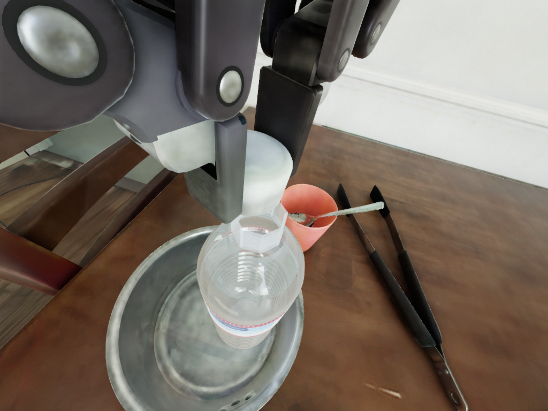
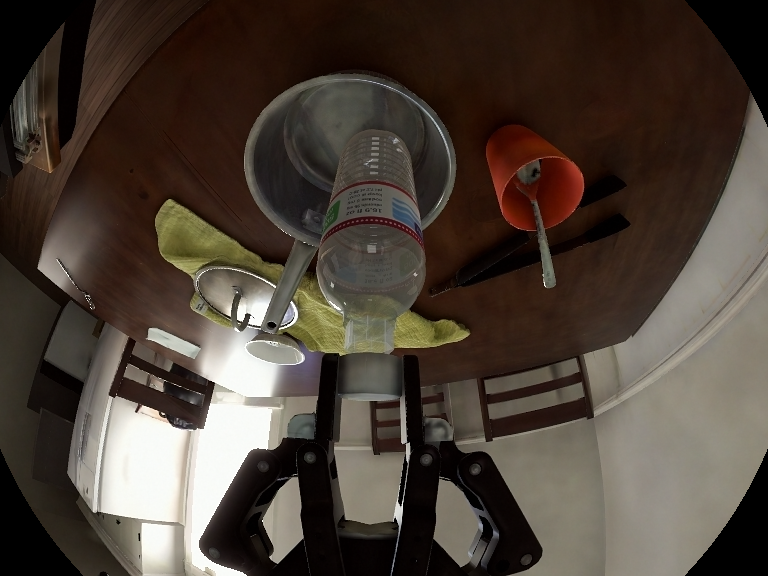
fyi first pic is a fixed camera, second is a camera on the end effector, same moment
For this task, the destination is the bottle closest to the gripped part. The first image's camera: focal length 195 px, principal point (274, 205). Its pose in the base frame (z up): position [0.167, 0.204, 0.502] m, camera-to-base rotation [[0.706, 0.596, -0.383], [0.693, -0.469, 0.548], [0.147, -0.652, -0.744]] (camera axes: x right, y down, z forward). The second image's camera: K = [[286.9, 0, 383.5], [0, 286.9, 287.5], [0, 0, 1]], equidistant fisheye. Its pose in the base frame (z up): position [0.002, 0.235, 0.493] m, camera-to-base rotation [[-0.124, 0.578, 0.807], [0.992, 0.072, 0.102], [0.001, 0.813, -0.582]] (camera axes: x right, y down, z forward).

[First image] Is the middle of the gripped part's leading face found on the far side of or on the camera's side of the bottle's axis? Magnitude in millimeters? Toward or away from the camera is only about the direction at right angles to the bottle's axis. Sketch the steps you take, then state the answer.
The first image: leading end at (246, 185), bottle at (260, 213)
The second image: leading end at (369, 361), bottle at (368, 349)
Let g be the gap along the axis, d the offset away from the first image's camera, and s the offset to the right in the first image
s ≈ -6.7 mm
In the first image it looks 10.4 mm out along the axis: 0.63 g + 0.78 d + 0.05 s = 10.4
In the second image it looks 5.2 mm out along the axis: 0.92 g - 0.25 d + 0.3 s = 5.2
Solving: g = 9.5 mm, d = 6.1 mm
Final answer: Far side, 6.1 mm

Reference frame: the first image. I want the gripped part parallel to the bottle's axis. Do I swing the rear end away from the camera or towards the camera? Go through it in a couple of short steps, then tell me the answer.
Leading end at (246, 185)
10 mm back along its center line: (250, 167)
If it were straight, that would be at (248, 166)
The difference has a component of 1.1 px towards the camera
At about 1.7 px/mm, that's 1.1 / 1.7 = 0.6 mm
Its rear end leans asin(0.6 / 10) = 3° that way, so its leading end points away from the camera
Final answer: Away

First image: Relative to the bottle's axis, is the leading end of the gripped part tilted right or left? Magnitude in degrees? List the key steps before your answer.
Leading end at (246, 185)
10 mm back along its center line: (250, 167)
If it were straight, that would be at (248, 166)
The difference has a component of 2.4 px right
At about 2.73 px/mm, that's 2.4 / 2.73 = 0.9 mm
Its rear end leans asin(0.9 / 10) = 5° that way, so its leading end points left
Final answer: Left, 5°

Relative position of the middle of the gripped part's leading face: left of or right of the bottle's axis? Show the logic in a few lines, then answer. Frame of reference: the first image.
Leading end at (246, 185), bottle at (260, 213)
Gap along the axis ≈ 9.6 mm
Pushed straight on, it lands at (246, 201)
Its miss has a component of 15.5 px left
Scale that way ≈ 2.3 px/mm
Offset = 15.5 / 2.3 = 6.7 mm
Final answer: Left
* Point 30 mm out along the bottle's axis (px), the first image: (269, 154)
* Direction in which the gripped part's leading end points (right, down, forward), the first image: [-0.23, 0.59, 0.77]
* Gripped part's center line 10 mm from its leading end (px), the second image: (368, 382)
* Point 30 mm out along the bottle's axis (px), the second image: (367, 409)
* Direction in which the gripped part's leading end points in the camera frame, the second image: [0.00, -0.87, 0.49]
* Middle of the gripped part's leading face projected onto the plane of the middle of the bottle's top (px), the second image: (369, 342)

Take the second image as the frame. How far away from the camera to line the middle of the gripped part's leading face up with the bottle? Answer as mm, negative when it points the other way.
9.0

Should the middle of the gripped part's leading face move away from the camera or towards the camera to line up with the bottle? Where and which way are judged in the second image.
Away

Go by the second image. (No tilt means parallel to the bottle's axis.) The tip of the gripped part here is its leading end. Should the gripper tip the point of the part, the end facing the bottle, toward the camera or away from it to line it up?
Away from it
